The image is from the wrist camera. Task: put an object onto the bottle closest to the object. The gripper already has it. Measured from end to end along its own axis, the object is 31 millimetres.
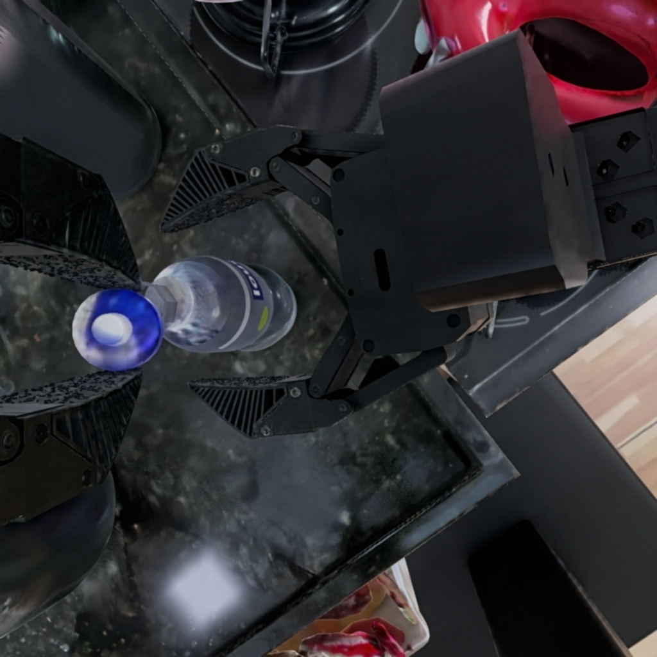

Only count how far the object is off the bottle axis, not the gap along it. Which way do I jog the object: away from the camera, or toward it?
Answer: away

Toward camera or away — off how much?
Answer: 8.1 mm toward the camera.

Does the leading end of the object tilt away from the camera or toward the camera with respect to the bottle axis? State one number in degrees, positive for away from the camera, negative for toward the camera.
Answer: 18.3

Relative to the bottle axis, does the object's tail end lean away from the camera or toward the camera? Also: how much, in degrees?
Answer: toward, 18.3 degrees

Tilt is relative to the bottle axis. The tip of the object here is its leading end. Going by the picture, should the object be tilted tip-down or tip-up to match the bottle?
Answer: tip-up

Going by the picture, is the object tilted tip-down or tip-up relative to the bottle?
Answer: tip-down

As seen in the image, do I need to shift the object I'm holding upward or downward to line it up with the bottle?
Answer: upward

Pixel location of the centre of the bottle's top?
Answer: (141, 307)

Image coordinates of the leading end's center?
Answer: (123, 329)

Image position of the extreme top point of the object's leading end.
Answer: (123, 290)

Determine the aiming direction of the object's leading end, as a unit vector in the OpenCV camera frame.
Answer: [-0.21, 0.01, 0.98]

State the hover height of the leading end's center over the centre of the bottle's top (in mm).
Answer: 32.7 mm

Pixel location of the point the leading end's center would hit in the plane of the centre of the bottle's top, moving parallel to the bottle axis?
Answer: (159, 328)
